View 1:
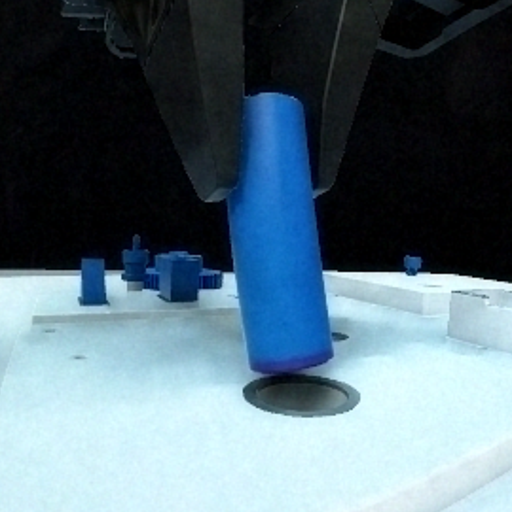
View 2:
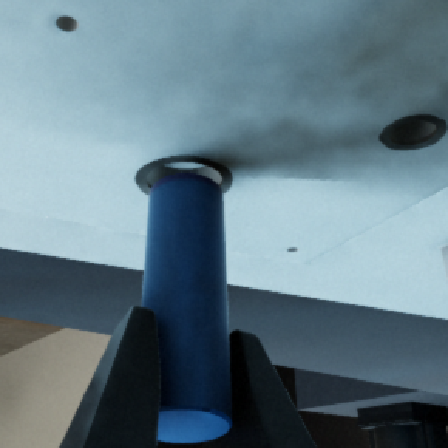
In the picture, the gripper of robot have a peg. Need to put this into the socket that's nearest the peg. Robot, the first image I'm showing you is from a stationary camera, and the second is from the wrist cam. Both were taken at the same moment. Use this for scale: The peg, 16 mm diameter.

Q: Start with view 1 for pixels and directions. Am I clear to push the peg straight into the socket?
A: No. Swing the peg's back end 11° to the right and 7° nearer to the camera, pivoting on its leading end. Shift the peg 0.0021 m to the right and 0.0019 m nearer to the camera. Then slide it straight in.
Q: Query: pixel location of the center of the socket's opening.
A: x=302, y=393
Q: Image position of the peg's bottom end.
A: x=292, y=363
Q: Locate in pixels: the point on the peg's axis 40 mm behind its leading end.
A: x=265, y=153
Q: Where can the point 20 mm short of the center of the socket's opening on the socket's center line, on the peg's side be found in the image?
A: x=307, y=285
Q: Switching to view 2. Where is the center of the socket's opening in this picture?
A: x=184, y=181
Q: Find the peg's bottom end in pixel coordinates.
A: x=186, y=196
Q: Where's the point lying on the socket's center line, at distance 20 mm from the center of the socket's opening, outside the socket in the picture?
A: x=183, y=266
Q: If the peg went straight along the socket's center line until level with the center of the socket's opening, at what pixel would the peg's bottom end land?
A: x=186, y=175
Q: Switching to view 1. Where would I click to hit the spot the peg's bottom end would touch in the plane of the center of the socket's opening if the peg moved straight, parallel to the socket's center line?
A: x=291, y=389
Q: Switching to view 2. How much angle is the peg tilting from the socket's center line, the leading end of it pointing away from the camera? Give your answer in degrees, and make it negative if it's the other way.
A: 13
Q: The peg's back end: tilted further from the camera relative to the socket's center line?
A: No
